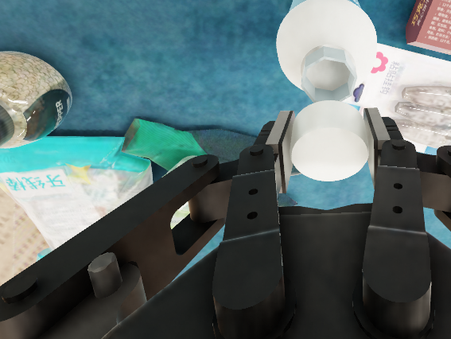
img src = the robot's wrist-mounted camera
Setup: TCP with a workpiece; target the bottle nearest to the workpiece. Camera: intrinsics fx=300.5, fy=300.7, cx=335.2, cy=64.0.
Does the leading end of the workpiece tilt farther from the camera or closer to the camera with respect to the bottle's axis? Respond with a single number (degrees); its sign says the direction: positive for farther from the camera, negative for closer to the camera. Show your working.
Leading end at [329, 129]
10 mm back along its center line: [329, 144]
If it were straight, that would be at [329, 142]
The difference has a component of 1.5 px farther from the camera
At about 1.68 px/mm, that's 1.5 / 1.68 = 0.9 mm
Its rear end leans asin(0.9 / 10) = 5° that way, so its leading end points closer to the camera
Answer: -5

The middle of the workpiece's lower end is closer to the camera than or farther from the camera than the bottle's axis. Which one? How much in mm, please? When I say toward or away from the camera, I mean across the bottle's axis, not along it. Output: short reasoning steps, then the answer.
Leading end at [329, 129], bottle at [328, 82]
Gap along the axis ≈ 19.8 mm
Pushed straight on, it lands at [328, 106]
Its miss has a component of 24.4 px farther from the camera
Scale that way ≈ 1.57 px/mm
Offset = 24.4 / 1.57 = 15.5 mm
Answer: 15.5 mm farther

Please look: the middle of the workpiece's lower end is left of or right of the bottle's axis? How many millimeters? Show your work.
Leading end at [329, 129], bottle at [328, 82]
Gap along the axis ≈ 19.8 mm
Pushed straight on, it lands at [328, 106]
Its miss has a component of 1.8 px left
Scale that way ≈ 1.84 px/mm
Offset = 1.8 / 1.84 = 1.0 mm
Answer: 1.0 mm left

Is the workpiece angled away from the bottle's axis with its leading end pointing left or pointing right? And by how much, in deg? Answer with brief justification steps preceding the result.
Leading end at [329, 129]
10 mm back along its center line: [329, 144]
If it were straight, that would be at [329, 142]
The difference has a component of 0.2 px left
At about 2.14 px/mm, that's 0.2 / 2.14 = 0.1 mm
Its rear end leans asin(0.1 / 10) = 1° that way, so its leading end points right
Answer: 1° right
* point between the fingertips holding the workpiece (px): [329, 131]
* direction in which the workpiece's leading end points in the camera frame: [-0.04, -0.51, 0.86]
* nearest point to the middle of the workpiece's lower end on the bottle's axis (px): [329, 102]
